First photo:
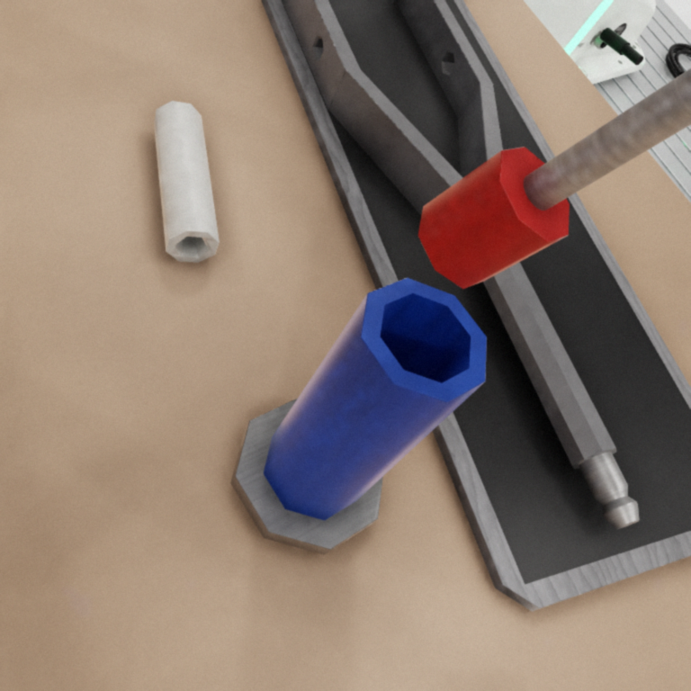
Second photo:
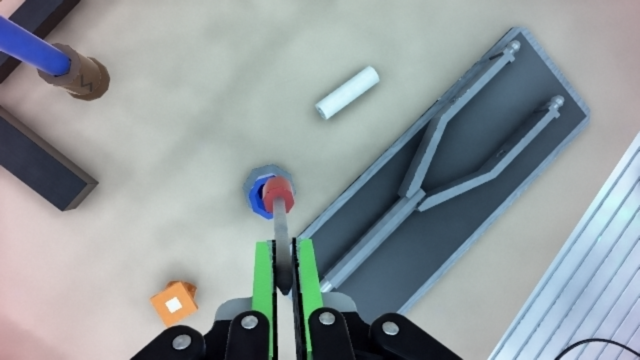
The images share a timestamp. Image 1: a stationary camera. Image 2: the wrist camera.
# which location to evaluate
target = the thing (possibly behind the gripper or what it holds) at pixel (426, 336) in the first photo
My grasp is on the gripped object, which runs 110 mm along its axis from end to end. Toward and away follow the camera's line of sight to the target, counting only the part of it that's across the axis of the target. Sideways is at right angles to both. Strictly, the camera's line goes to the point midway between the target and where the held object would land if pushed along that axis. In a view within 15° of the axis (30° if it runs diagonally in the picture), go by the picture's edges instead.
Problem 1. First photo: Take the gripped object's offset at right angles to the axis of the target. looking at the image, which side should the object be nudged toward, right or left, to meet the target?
right
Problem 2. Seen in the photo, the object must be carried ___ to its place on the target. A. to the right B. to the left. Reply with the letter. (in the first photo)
A
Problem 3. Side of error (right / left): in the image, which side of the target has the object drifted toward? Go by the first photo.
Left
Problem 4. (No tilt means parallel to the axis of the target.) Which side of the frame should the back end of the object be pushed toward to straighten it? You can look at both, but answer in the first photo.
Left
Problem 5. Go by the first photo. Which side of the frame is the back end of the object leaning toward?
Right
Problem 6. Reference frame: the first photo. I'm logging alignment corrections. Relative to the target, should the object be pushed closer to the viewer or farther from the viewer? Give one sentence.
It should be pushed closer to the viewer.
